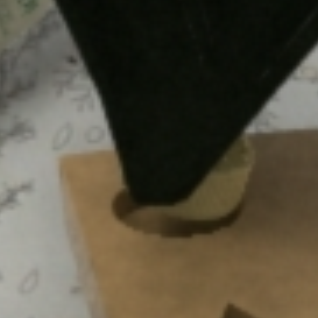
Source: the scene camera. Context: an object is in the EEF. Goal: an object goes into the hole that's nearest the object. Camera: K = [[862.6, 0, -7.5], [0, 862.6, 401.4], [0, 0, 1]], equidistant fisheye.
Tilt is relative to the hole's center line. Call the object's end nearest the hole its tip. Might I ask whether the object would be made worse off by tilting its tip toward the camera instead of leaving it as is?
No

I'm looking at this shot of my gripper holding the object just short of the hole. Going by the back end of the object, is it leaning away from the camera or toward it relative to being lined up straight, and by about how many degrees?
Toward the camera, 5°

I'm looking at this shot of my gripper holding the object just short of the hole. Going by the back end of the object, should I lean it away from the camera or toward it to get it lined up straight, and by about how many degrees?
Away from the camera, 5°

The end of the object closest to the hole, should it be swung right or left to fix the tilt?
It should be swung right.

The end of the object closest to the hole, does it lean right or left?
It leans left.
